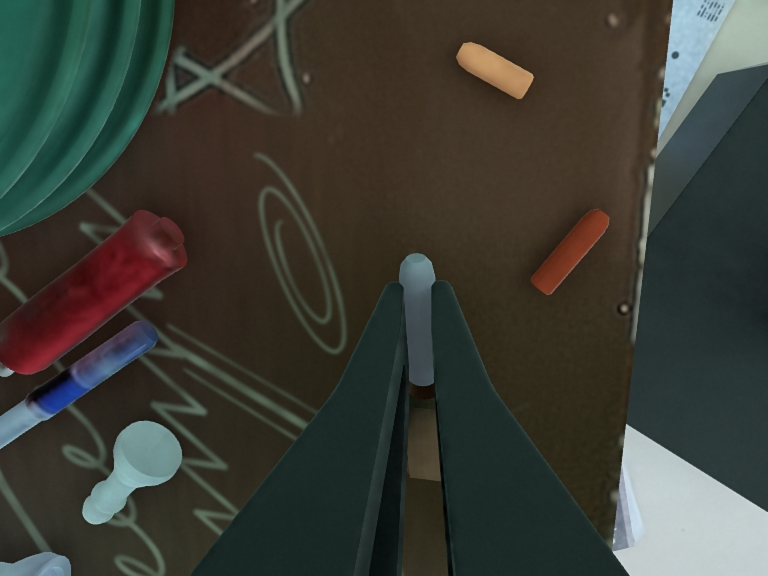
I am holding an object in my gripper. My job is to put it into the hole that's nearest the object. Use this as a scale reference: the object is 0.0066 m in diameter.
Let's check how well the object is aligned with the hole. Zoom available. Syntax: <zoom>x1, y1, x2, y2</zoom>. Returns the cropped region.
<zoom>320, 250, 550, 480</zoom>
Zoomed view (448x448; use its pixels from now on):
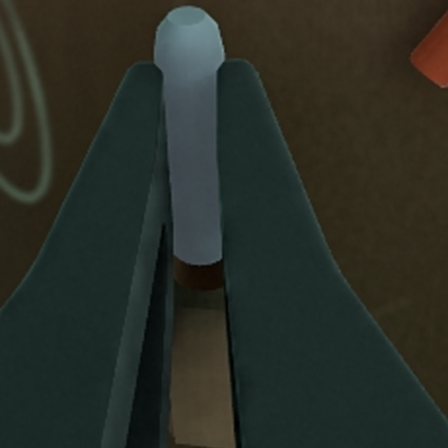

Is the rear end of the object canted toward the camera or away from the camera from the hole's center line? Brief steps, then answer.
If it were straight, the object would be seen about 43° from end-on
It's seen about 50° from end-on
Its rear end leans 50 - 43 = 7° away from the camera, so its leading end points toward the camera
Answer: Away
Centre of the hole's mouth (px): (204, 263)
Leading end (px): (201, 247)
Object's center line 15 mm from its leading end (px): (193, 130)
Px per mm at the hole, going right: 9.4
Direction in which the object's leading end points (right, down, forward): [0.08, 0.85, 0.53]
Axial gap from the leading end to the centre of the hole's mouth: 2.4 mm
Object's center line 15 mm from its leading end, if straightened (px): (194, 142)
